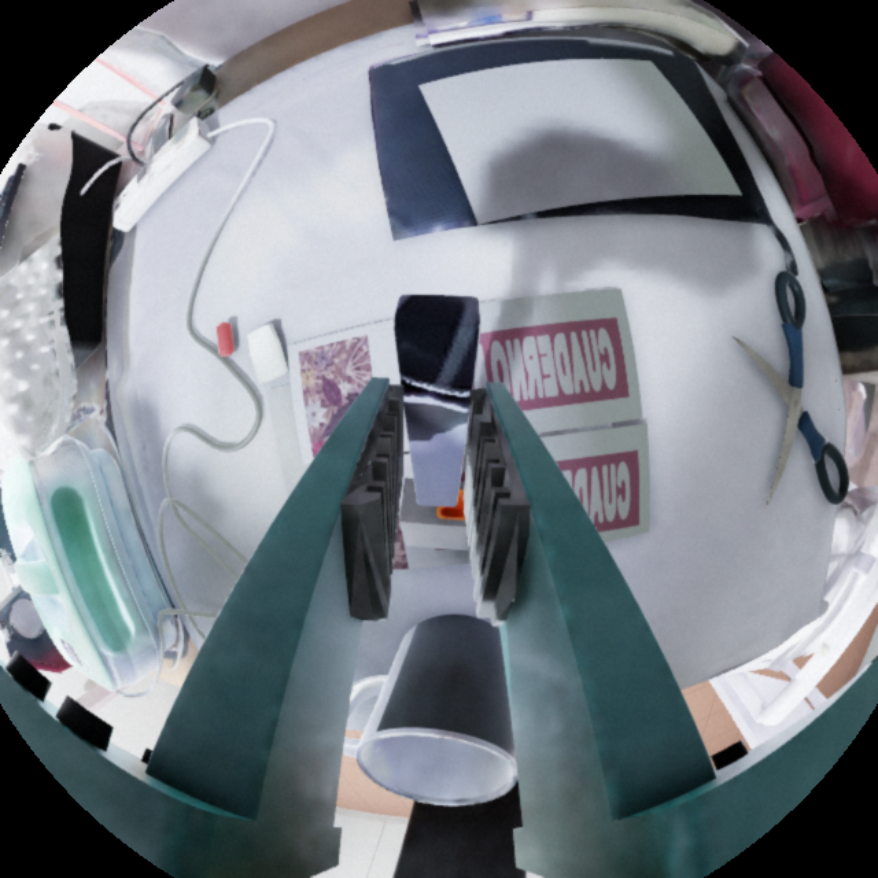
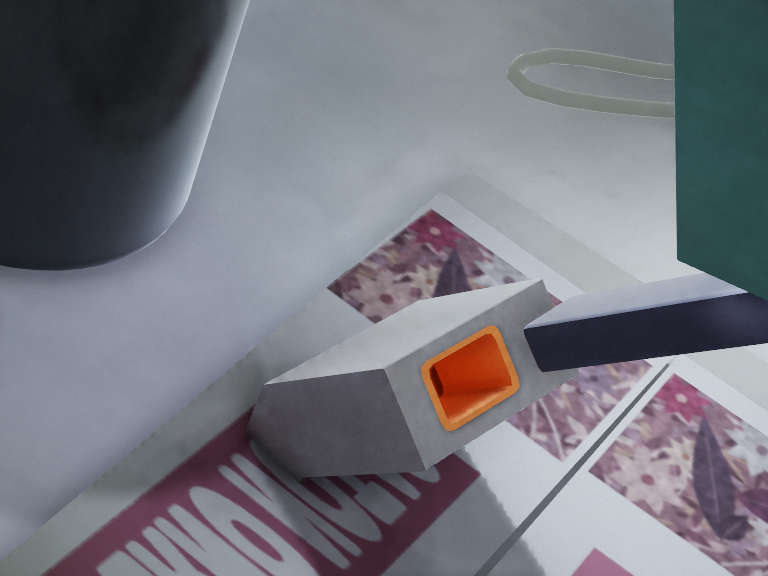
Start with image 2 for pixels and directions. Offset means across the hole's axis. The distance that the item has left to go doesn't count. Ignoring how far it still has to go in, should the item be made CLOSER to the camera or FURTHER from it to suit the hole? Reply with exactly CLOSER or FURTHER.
CLOSER

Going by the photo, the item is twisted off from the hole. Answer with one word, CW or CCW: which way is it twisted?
CCW

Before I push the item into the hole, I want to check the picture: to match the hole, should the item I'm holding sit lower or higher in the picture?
lower

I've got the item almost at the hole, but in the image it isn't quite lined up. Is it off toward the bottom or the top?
top

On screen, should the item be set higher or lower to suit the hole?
lower

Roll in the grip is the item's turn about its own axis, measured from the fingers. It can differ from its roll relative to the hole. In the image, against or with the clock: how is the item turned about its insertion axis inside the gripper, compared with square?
with the clock
